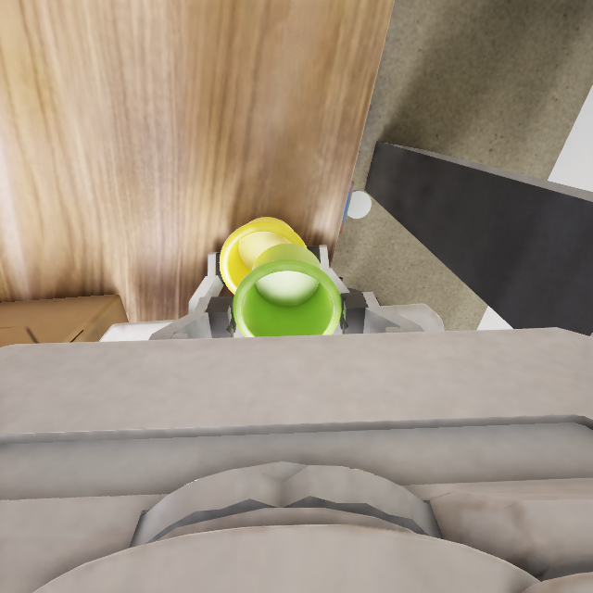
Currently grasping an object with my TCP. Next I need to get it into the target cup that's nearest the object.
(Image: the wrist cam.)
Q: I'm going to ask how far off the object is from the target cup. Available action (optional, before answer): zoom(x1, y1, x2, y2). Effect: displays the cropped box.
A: zoom(210, 170, 390, 350)
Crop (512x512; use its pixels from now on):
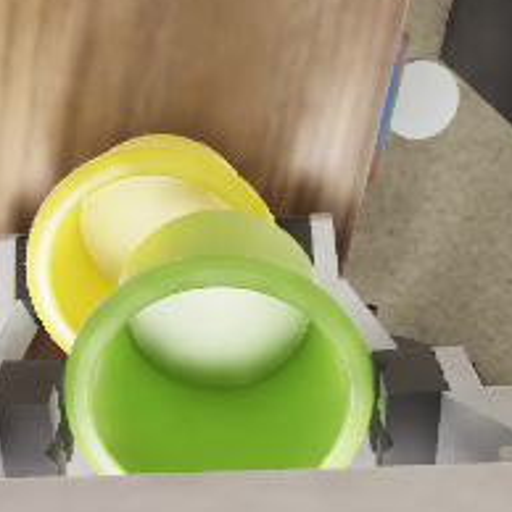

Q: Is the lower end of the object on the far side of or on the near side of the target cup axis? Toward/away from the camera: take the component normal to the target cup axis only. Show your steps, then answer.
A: Leading end at [218, 304], target cup at [156, 277]
Gap along the axis ≈ 17.9 mm
Pushed straight in, it lands at [218, 269]
Its miss has a component of 11.8 px to the near side
Scale that way ≈ 4.36 px/mm
Offset = 11.8 / 4.36 = 2.7 mm
Final answer: near side
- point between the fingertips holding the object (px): [219, 386]
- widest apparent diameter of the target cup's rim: 212 px
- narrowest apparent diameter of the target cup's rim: 192 px
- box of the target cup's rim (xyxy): [49, 176, 261, 369]
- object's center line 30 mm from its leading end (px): [219, 381]
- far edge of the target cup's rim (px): [152, 369]
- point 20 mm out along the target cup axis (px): [151, 317]
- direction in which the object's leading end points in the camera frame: [-0.03, -0.49, 0.87]
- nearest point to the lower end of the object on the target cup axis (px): [151, 312]
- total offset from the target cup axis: 13.3 mm
